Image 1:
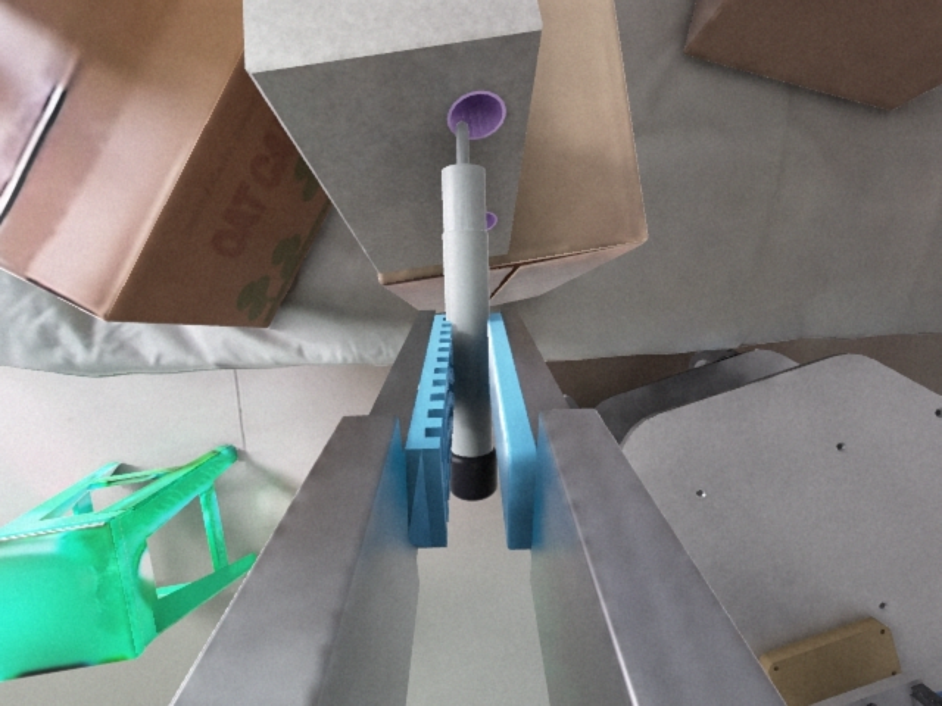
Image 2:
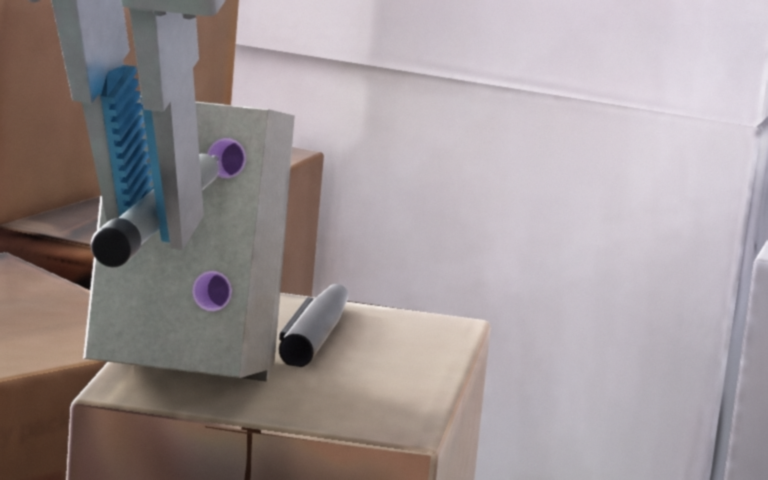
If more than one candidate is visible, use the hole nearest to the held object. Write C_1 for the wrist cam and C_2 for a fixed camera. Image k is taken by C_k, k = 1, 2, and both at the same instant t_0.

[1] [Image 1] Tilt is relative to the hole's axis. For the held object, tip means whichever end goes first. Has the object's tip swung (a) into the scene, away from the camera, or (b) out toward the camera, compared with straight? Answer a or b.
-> b
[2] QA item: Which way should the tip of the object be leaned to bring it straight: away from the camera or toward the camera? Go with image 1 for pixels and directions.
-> The tip should be leaned 20° away from the camera.
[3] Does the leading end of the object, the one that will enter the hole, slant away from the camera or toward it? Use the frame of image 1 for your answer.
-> toward
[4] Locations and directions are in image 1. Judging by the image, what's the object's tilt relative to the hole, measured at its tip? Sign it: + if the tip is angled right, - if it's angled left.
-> 9°
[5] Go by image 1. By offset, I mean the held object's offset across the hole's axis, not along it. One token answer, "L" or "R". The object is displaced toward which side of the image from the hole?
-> L
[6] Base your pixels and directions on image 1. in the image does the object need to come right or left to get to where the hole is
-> right
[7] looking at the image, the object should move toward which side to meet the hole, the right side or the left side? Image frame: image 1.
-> the right side
